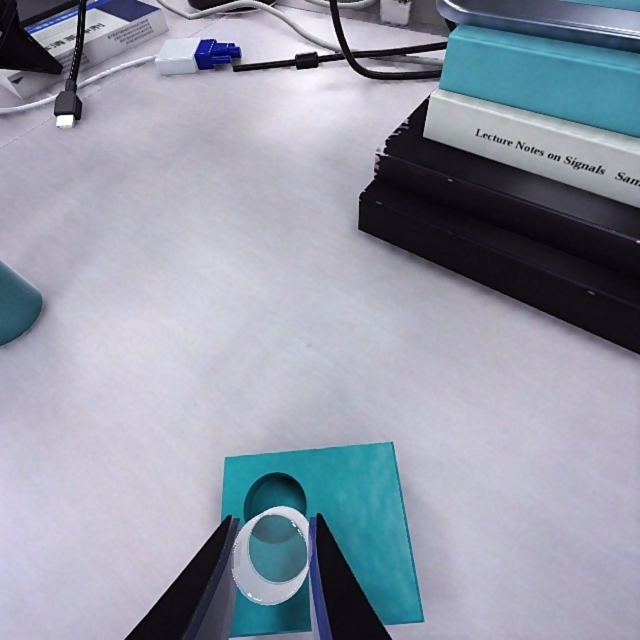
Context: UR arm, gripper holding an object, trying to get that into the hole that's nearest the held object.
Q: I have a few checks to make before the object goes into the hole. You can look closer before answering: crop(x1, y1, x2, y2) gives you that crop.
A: crop(180, 360, 460, 640)
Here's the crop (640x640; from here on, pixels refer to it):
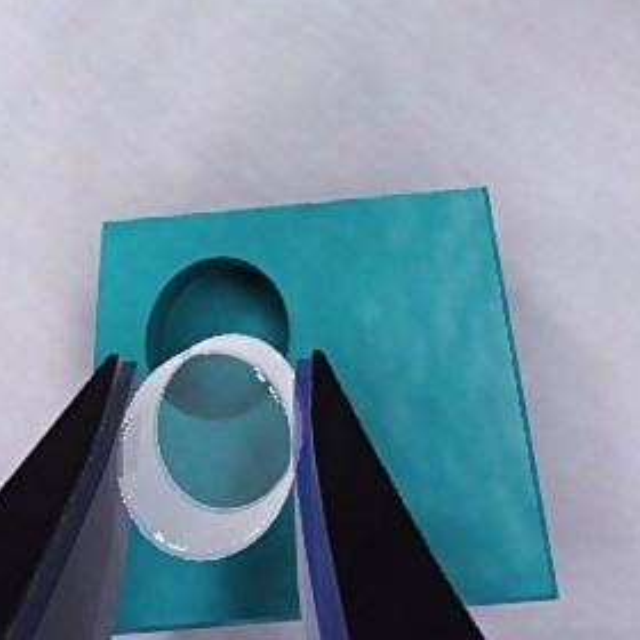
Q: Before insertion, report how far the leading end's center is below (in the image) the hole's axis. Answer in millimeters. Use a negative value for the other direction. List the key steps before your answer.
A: Leading end at x=229, y=420, hole at x=217, y=335
Gap along the axis ≈ 8.4 mm
Pushed straight in, it lands at x=239, y=420
Its miss has a component of 85.1 px down in the image
Scale that way ≈ 7.88 px/mm
Offset = 85.1 / 7.88 = 10.8 mm
Final answer: +10.8
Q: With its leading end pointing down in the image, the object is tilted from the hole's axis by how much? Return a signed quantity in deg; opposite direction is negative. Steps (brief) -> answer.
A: Leading end at x=229, y=420
20 mm back along its center line: x=211, y=442
If it were straight, that would be at x=200, y=423
The difference has a component of 19.6 px down in the image
At about 10.56 px/mm, that's 19.6 / 10.56 = 1.9 mm
Its rear end leans asin(1.9 / 20) = 5° that way, so its leading end points up in the image
Final answer: -5
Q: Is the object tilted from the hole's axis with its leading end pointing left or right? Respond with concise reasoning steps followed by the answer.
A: Leading end at x=229, y=420
20 mm back along its center line: x=211, y=442
If it were straight, that would be at x=200, y=423
The difference has a component of 12.7 px right
At about 8.78 px/mm, that's 12.7 / 8.78 = 1.4 mm
Its rear end leans asin(1.4 / 20) = 4° that way, so its leading end points left
Final answer: Left
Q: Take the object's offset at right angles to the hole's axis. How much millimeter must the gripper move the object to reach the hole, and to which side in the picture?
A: 3.9 mm to the left
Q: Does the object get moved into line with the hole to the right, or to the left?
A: left
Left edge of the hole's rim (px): x=145, y=335
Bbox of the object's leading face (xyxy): [152, 335, 305, 513]
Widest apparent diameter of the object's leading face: 181 px
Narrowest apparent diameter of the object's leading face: 153 px
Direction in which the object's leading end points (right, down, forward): [0.00, 0.44, 0.90]
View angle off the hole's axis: 11°
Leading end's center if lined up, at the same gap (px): x=206, y=330
